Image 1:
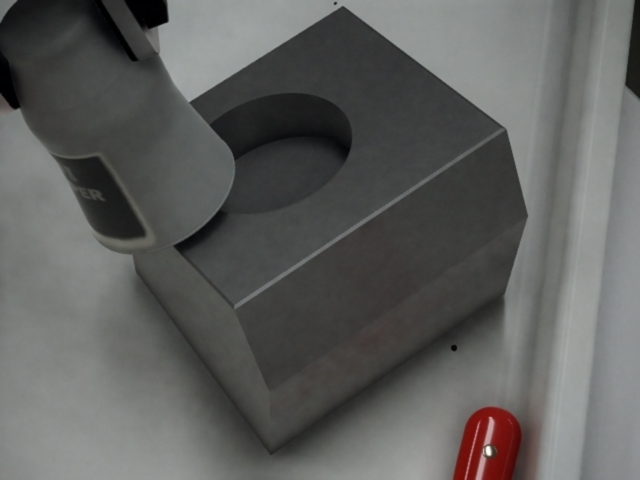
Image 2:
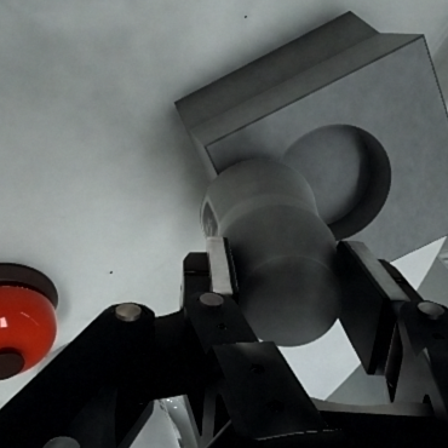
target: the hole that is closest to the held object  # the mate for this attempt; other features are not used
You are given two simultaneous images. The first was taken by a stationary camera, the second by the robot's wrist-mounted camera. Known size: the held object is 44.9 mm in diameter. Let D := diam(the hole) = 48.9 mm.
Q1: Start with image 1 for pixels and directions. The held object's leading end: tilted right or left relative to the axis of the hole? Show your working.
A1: Leading end at (161, 191)
50 mm back along its center line: (78, 68)
If it were straight, that would be at (102, 55)
The difference has a component of 26.0 px left
At about 3.86 px/mm, that's 26.0 / 3.86 = 6.7 mm
Its back end leans asin(6.7 / 50) = 8° that way, so its leading end points right
=> Right
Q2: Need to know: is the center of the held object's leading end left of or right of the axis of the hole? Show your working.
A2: Leading end at (161, 191), hole at (268, 151)
Gap along the axis ≈ 4.7 mm
Pushed straight in, it lands at (166, 202)
Its miss has a component of 113.6 px left
Scale that way ≈ 3.56 px/mm
Offset = 113.6 / 3.56 = 31.9 mm
=> Left
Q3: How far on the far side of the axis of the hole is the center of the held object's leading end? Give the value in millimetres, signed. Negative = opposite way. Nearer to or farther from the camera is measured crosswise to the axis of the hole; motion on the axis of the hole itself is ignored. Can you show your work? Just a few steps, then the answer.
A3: Image 1: leading end at (161, 191), hole at (268, 151)
Image 2: leading end at (257, 214), hole at (331, 185)
Let g be the gap along the axis, d the offset away from image 1's camera, and s the offset to the right in image 1
s ≈ -31.9 mm
In image 1 it looks 0.2 mm out along the axis: 0.76 g + 0.64 d + 0.03 s = 0.2
In image 2 it looks -15.4 mm out along the axis: 0.47 g - 0.62 d + 0.63 s = -15.4
Solving: g = 4.8 mm, d = -3.9 mm
=> -3.9
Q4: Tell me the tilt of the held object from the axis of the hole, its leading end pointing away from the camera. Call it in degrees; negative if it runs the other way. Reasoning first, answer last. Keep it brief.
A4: If it were straight, the held object would be seen about 50° from end-on
It's seen about 50° from end-on
Its back end leans 50 - 50 = 0°
=> 0
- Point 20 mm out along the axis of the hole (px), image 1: (248, 99)
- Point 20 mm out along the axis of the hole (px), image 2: (353, 200)
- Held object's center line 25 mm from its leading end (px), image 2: (267, 240)
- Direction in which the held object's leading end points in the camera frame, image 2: [0.05, -0.35, 0.93]
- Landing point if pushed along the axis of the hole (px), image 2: (254, 210)
